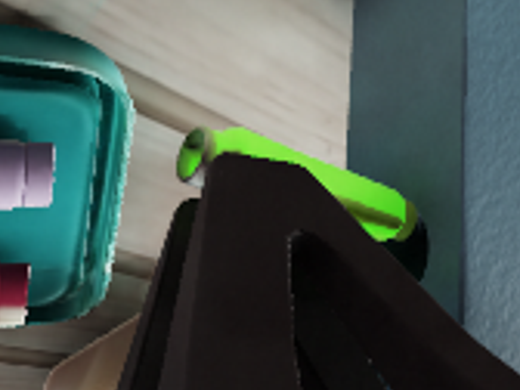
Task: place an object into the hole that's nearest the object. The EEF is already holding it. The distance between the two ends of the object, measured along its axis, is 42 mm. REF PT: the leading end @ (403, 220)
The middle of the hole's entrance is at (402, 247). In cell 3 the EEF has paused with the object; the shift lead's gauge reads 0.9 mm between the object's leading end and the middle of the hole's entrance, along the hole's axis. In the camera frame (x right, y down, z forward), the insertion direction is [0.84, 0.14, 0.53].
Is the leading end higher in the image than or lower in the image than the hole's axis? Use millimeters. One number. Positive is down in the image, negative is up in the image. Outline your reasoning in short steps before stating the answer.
Leading end at (403, 220), hole at (402, 247)
Gap along the axis ≈ 0.9 mm
Pushed straight in, it lands at (407, 220)
Its miss has a component of 27.4 px up in the image
Scale that way ≈ 5.67 px/mm
Offset = 27.4 / 5.67 = 4.8 mm
Answer: -4.8
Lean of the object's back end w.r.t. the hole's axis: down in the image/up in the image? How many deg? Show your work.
Leading end at (403, 220)
30 mm back along its center line: (264, 175)
If it were straight, that would be at (245, 209)
The difference has a component of 34.1 px up in the image
At about 6.65 px/mm, that's 34.1 / 6.65 = 5.1 mm
Its back end leans asin(5.1 / 30) = 10° that way, so its leading end points down in the image
Answer: Up, 10°
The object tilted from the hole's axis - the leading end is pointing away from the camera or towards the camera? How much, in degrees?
Away, 8°
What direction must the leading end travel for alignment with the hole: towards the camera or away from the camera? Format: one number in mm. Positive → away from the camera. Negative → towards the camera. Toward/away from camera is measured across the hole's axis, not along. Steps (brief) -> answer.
Leading end at (403, 220), hole at (402, 247)
Gap along the axis ≈ 0.9 mm
Pushed straight in, it lands at (407, 220)
Its miss has a component of 3.0 px towards the camera
Scale that way ≈ 3.35 px/mm
Offset = 3.0 / 3.35 = 0.9 mm
Answer: 0.9
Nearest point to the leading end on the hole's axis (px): (398, 247)
